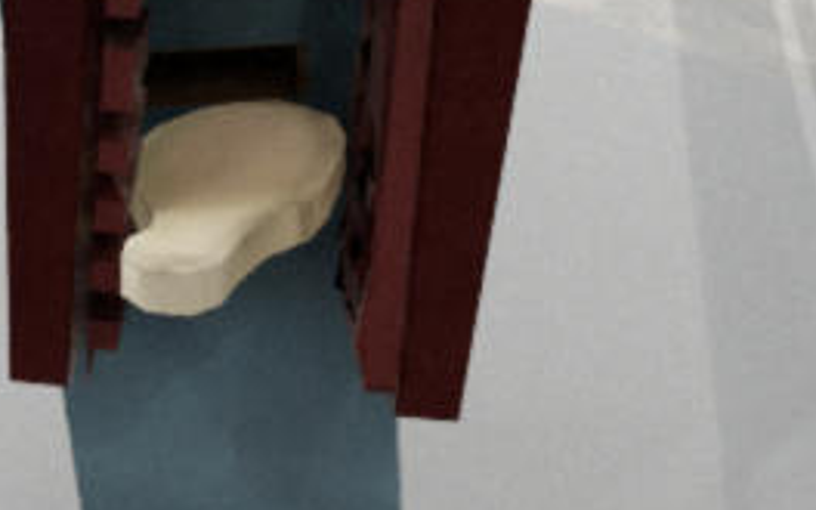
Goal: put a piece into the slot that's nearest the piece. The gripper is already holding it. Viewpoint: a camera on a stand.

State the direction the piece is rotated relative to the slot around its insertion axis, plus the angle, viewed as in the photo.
counterclockwise, 2°

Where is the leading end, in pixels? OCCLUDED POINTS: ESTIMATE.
x=250, y=116

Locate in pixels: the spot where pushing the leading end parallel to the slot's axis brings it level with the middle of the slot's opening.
x=250, y=102

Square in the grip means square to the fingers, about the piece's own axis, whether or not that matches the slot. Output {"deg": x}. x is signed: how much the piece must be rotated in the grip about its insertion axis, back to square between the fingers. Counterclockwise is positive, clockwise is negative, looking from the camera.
{"deg": -10}

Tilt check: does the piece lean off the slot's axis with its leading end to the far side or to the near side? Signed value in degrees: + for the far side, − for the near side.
10

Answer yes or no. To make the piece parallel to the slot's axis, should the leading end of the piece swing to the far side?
no

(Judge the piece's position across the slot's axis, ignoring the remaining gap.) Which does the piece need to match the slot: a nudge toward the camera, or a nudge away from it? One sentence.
It needs a nudge toward the camera.

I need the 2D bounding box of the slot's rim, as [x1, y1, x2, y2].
[74, 43, 301, 110]

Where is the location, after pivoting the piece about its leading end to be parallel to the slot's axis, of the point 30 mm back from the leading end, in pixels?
x=248, y=344

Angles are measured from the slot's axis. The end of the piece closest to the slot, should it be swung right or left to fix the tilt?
It should be swung left.

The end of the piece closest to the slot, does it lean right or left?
It leans right.

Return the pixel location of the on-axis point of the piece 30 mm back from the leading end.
x=192, y=264

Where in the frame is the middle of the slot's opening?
x=187, y=78

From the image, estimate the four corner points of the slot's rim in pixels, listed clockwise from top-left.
x=74, y=59, x=297, y=43, x=301, y=97, x=81, y=110

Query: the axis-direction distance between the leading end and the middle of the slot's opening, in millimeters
2.3 mm
